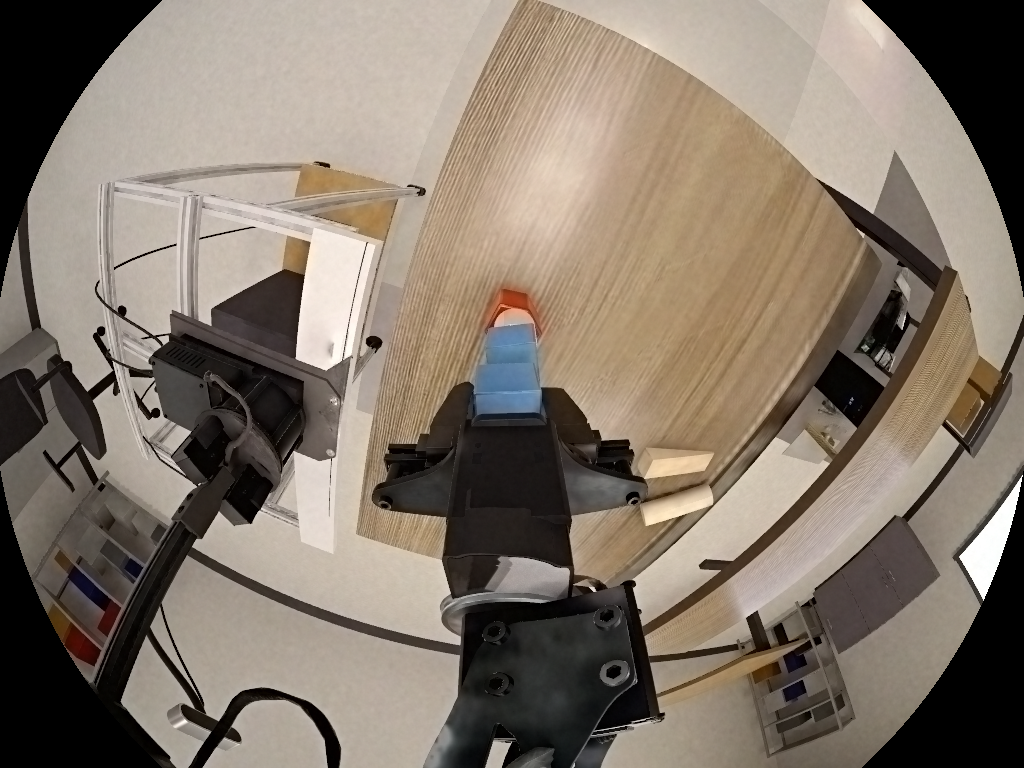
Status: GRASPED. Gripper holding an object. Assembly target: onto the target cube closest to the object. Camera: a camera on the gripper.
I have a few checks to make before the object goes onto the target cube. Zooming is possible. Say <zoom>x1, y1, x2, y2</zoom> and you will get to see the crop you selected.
<zoom>460, 320, 580, 440</zoom>
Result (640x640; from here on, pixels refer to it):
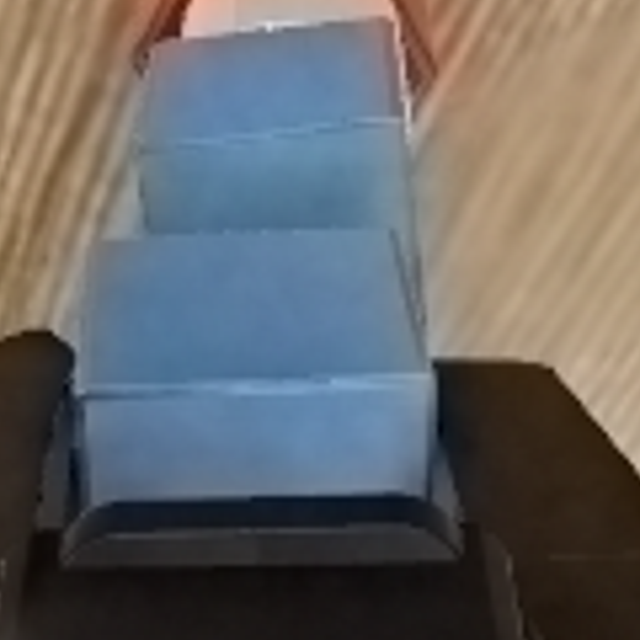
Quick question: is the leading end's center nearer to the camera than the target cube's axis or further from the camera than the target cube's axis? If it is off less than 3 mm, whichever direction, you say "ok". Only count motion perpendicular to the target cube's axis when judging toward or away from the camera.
ok
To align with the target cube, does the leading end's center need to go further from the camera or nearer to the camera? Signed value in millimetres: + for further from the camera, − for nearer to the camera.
-2.0
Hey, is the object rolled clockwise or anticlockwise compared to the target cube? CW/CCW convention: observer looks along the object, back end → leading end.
clockwise
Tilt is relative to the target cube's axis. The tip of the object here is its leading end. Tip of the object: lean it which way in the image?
Right
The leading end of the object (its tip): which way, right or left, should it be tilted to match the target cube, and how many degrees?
Right, 3°
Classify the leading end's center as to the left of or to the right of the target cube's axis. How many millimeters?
left, 3.6 mm
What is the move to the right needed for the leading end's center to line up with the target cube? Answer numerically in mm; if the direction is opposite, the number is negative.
3.6
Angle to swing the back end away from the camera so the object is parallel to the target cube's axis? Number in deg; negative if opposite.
2
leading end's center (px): (247, 367)
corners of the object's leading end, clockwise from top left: (85, 233), (403, 222), (397, 491), (103, 502)
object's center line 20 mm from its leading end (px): (256, 480)
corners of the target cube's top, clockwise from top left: (128, 148), (408, 117), (433, 363), (172, 390)
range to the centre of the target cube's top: 20.1 cm
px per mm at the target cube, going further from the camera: 8.3
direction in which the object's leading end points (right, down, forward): [-0.05, -0.48, 0.87]
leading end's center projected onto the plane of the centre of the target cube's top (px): (251, 275)
